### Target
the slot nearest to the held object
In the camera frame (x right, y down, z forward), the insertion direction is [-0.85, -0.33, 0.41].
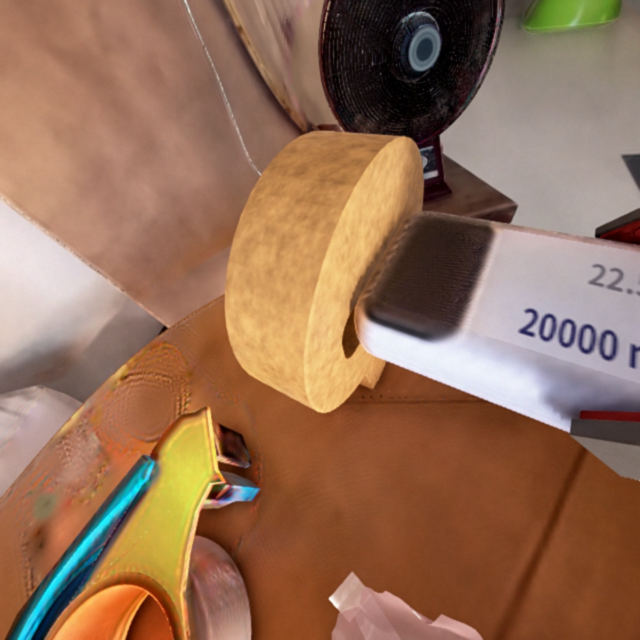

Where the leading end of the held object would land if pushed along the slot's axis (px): (377, 273)
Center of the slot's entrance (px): (377, 290)

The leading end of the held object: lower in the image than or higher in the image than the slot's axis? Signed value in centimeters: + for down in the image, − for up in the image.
-0.74

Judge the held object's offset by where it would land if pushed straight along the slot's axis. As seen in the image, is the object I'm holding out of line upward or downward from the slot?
upward
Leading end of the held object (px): (379, 274)
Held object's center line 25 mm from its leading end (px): (436, 289)

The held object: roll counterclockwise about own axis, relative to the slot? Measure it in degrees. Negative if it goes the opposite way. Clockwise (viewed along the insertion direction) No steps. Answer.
0

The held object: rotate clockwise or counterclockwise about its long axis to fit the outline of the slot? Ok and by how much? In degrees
0°

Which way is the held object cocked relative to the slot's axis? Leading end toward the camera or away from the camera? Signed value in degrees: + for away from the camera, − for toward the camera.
0
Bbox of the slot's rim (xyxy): [342, 226, 405, 358]
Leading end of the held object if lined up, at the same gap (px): (379, 290)

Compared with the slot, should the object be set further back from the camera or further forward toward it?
Further back

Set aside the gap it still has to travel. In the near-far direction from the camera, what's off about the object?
It's too near the camera.
